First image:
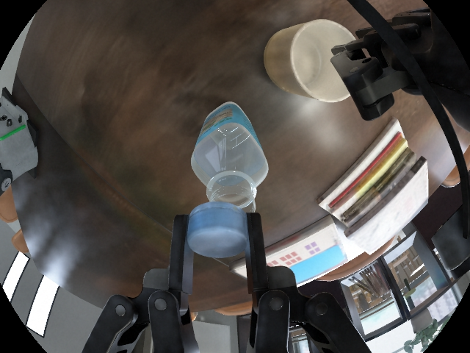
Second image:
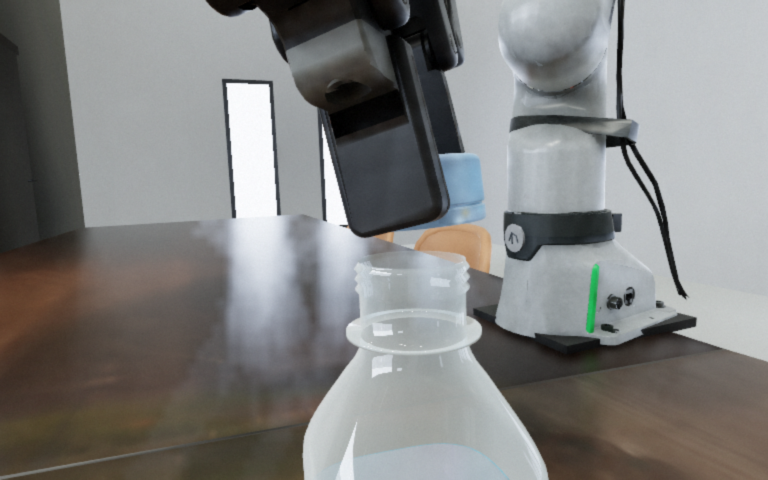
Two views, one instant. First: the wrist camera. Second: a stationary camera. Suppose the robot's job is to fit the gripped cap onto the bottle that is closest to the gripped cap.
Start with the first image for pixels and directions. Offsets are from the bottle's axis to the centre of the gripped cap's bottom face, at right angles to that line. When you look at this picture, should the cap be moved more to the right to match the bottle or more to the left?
right

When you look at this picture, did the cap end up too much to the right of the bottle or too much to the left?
left

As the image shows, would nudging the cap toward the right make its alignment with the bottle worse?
No

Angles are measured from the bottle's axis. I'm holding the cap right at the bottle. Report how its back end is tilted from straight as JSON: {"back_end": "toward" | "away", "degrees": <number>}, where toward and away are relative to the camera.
{"back_end": "away", "degrees": 4.9}
